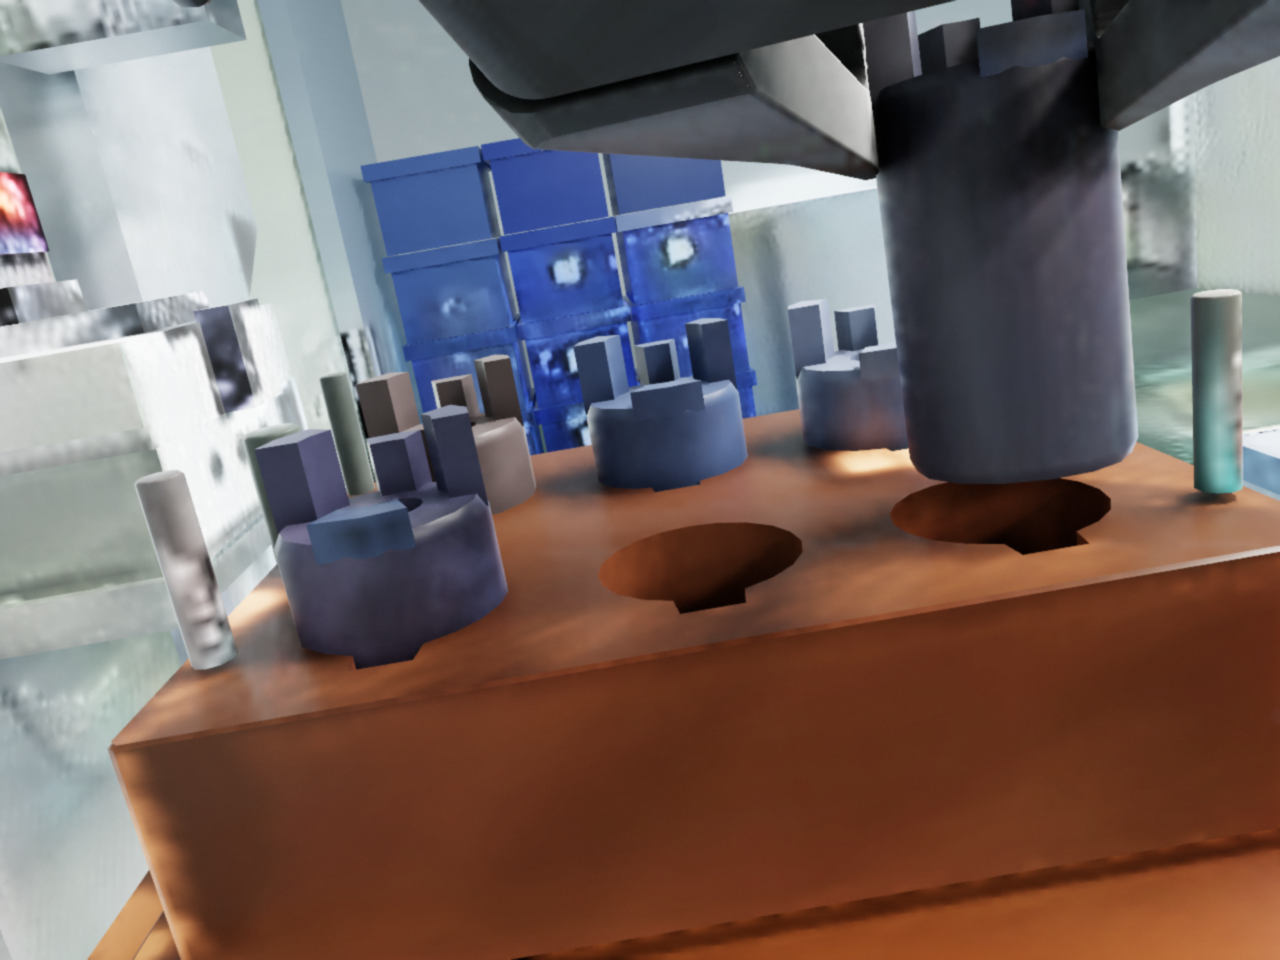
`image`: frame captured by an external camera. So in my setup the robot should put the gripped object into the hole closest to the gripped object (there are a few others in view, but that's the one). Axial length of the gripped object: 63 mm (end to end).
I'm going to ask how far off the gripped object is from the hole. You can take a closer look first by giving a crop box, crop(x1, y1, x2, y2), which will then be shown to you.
crop(510, 0, 1280, 770)
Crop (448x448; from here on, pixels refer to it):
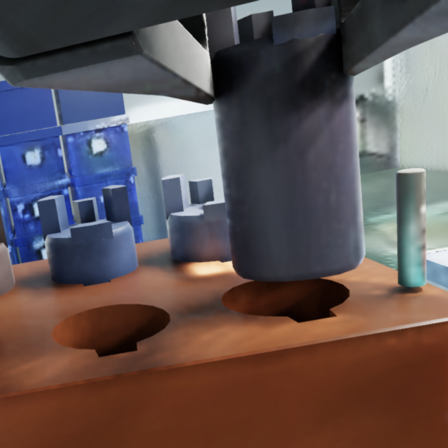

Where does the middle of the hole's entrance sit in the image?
(288, 296)

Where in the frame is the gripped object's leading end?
(296, 265)

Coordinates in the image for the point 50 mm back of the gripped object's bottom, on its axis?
(276, 47)

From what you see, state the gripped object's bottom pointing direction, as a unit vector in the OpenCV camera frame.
[0.18, 0.96, 0.22]

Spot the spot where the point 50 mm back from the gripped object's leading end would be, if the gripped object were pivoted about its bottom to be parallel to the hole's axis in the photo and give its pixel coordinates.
(282, 45)

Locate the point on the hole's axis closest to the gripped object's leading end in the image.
(286, 270)

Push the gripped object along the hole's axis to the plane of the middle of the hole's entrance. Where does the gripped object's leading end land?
(298, 291)

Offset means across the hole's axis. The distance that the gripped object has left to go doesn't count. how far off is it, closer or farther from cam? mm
farther, 3.3 mm

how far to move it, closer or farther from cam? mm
closer, 3.3 mm

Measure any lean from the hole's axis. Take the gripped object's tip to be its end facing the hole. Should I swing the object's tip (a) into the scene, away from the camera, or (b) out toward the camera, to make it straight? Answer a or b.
a

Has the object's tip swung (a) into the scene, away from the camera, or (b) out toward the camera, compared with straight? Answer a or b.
b

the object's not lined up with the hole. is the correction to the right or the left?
to the left

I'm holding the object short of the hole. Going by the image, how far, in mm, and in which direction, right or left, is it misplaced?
2.4 mm, right

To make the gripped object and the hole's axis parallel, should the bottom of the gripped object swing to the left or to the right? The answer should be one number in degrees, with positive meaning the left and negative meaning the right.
1
